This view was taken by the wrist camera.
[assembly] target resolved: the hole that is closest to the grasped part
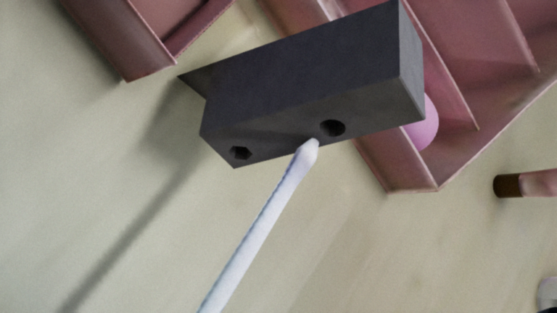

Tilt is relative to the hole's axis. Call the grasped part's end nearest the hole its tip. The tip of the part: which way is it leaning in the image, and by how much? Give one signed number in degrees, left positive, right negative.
-21°
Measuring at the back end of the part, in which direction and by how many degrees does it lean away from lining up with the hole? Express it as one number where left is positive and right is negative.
+21°
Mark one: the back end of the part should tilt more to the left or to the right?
right
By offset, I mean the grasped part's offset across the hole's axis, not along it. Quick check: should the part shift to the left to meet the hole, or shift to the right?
It should shift to the right.
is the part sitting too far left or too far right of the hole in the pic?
too far left
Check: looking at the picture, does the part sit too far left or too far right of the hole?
Too far left
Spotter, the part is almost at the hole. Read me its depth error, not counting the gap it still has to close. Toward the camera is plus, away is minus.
-9 mm
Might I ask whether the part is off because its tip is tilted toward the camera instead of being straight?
No
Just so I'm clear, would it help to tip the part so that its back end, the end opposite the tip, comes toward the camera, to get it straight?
No
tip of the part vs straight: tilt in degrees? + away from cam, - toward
+6°
